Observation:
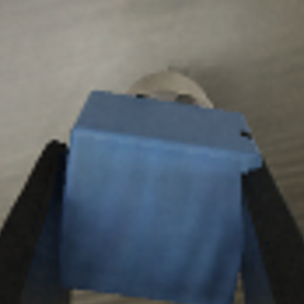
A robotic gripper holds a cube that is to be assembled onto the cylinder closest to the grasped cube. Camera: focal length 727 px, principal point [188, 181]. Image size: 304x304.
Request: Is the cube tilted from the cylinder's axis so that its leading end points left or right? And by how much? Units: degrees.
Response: 0°
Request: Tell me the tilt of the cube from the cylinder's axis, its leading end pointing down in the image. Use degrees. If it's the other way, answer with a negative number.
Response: -7
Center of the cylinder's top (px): [161, 164]
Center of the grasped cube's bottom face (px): [157, 168]
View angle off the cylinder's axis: 9°
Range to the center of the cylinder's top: 14.6 cm
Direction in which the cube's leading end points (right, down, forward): [-0.03, -0.31, 0.95]
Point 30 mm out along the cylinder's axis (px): [159, 194]
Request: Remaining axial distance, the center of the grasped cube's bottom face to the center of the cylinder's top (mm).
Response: Hard to tell when looking along the axis: probably 0 to 6 mm. A side view would help.
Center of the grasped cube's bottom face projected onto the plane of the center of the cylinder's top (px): [158, 164]
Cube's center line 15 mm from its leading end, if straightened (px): [156, 182]
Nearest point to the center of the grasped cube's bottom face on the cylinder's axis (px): [161, 167]
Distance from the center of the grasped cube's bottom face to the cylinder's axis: 1 mm
